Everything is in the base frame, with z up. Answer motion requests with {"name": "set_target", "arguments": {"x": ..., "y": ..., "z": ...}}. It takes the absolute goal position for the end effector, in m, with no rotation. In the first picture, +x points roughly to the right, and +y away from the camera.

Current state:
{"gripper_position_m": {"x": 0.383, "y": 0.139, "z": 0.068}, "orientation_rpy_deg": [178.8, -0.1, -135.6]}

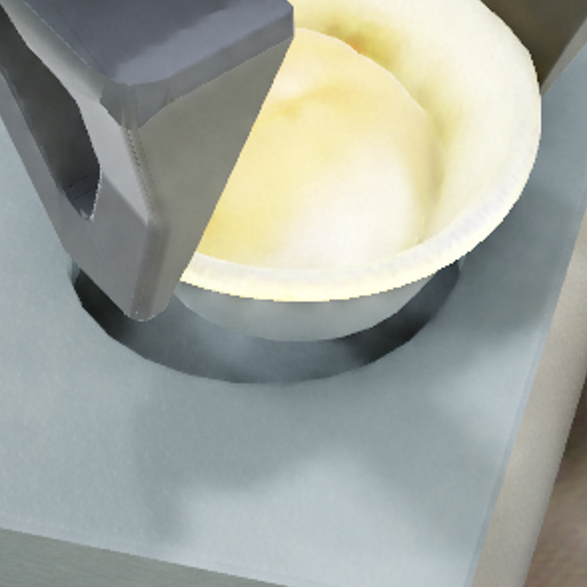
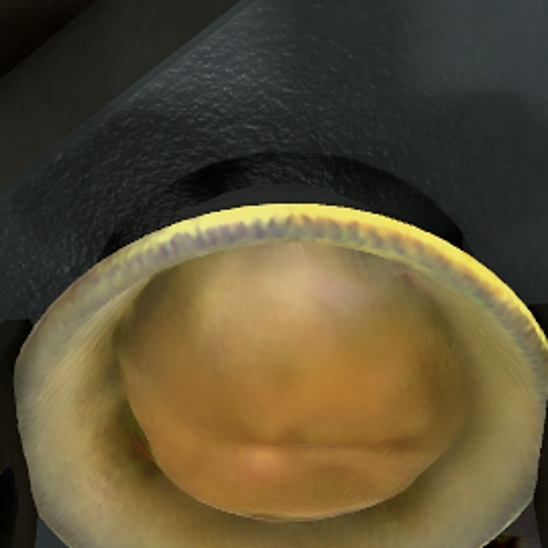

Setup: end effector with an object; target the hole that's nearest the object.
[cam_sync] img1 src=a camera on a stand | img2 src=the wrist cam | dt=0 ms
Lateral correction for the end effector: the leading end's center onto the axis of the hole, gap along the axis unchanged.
{"name": "set_target", "arguments": {"x": 0.379, "y": 0.142, "z": 0.068}}
